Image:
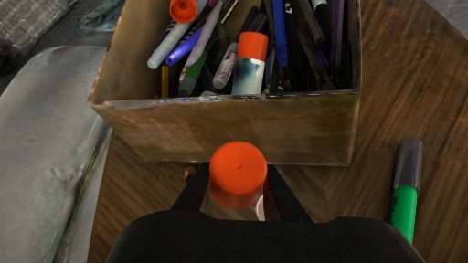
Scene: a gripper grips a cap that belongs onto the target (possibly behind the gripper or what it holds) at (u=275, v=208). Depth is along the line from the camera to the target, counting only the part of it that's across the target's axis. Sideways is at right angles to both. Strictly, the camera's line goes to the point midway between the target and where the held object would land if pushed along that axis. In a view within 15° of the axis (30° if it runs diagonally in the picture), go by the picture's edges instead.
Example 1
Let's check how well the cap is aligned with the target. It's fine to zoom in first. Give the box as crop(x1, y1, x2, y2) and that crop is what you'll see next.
crop(170, 93, 340, 263)
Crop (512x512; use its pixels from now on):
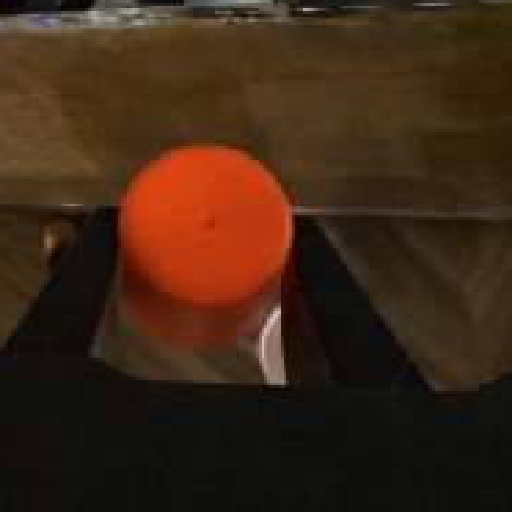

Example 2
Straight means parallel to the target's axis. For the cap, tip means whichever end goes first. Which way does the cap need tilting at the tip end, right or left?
Right

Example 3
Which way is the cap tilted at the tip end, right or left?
Left

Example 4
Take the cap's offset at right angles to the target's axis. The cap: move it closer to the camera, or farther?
Closer

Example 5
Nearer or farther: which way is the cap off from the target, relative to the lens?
Farther

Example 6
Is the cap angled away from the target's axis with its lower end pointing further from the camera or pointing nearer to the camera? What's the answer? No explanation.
Further

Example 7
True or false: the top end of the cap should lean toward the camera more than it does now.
False
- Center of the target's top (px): (316, 346)
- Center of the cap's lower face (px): (198, 272)
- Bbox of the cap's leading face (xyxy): [119, 199, 276, 349]
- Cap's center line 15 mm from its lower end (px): (203, 240)
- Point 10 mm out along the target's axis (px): (310, 330)
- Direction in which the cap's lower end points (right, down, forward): [-0.05, 0.46, 0.89]
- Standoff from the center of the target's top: 37.1 mm
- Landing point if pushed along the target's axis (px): (238, 339)
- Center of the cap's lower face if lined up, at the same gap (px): (289, 278)
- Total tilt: 15°
